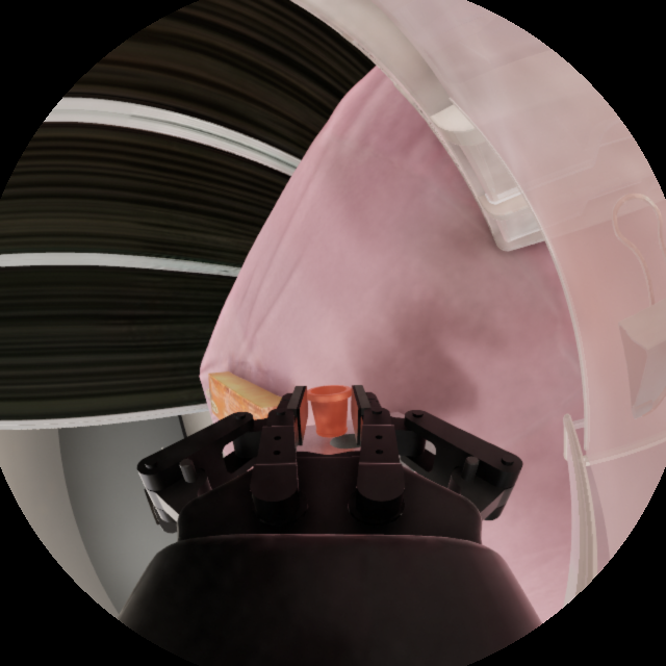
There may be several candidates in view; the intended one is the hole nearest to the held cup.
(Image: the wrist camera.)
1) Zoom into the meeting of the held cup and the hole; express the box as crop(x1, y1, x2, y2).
crop(260, 350, 400, 490)
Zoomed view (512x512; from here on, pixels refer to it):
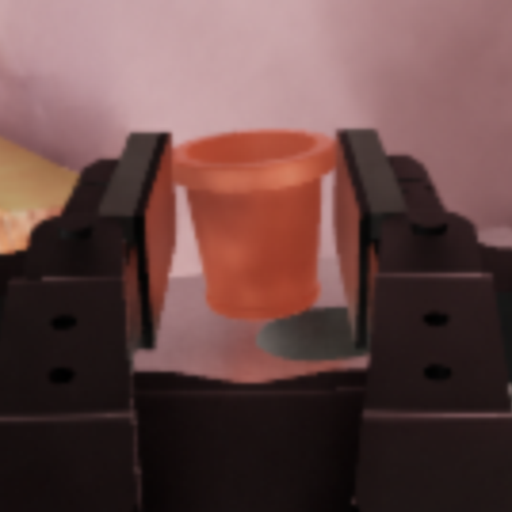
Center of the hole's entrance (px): [330, 332]
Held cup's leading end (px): [263, 298]
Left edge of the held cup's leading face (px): [205, 302]
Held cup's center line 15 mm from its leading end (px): [257, 223]
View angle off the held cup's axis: 67 degrees
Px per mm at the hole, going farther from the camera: 2.0
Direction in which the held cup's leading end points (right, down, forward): [0.07, 1.00, 0.00]
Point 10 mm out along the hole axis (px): [326, 281]
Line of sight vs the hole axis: 68 degrees
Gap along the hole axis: 6 mm
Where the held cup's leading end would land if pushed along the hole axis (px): [266, 329]
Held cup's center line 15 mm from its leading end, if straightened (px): [255, 222]
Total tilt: 4 degrees
